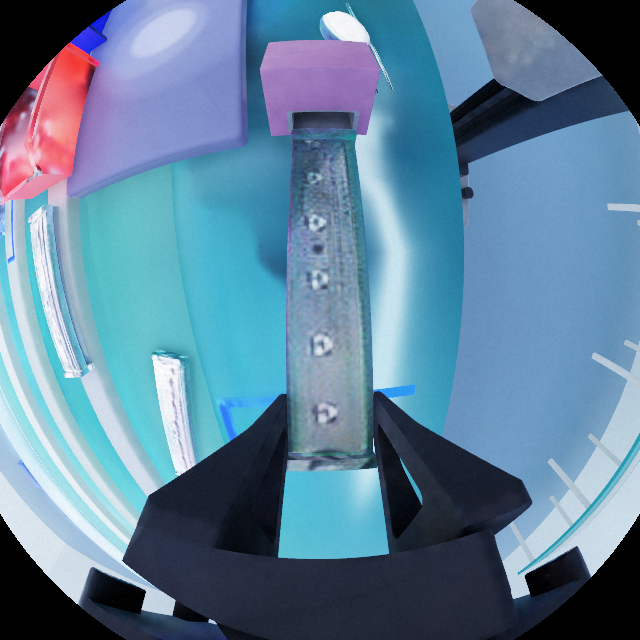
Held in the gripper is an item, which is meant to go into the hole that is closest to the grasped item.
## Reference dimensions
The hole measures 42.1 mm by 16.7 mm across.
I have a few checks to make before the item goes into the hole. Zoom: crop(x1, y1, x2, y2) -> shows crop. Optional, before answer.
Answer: crop(220, 40, 550, 370)
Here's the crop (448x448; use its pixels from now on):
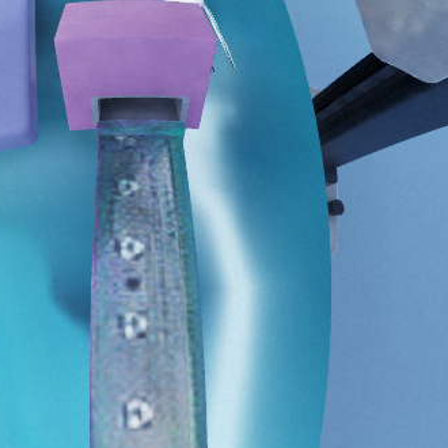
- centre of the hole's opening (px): (140, 109)
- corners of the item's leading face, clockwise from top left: (97, 119), (184, 120), (181, 141), (99, 141)
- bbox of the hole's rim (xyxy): [97, 98, 183, 122]
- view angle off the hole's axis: 37°
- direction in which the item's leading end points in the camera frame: [-0.01, -0.99, 0.16]
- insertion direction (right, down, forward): [-0.04, -0.99, 0.16]
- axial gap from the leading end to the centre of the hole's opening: 21.1 mm
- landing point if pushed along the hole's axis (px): (139, 105)
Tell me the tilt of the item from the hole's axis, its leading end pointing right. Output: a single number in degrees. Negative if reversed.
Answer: +1
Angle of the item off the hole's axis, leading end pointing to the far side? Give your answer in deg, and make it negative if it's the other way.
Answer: 0
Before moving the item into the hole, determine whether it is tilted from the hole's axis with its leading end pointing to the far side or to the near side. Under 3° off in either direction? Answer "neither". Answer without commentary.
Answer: neither
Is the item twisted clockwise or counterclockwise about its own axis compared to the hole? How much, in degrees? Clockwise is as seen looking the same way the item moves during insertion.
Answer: 0°
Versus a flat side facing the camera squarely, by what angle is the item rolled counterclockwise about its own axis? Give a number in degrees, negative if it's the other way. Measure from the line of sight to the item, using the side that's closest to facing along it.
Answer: -3
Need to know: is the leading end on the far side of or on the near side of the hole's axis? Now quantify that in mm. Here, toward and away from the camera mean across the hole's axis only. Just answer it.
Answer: 2.8 mm to the near side
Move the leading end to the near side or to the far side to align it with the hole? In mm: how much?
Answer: 2.8 mm to the far side
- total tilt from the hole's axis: 1°
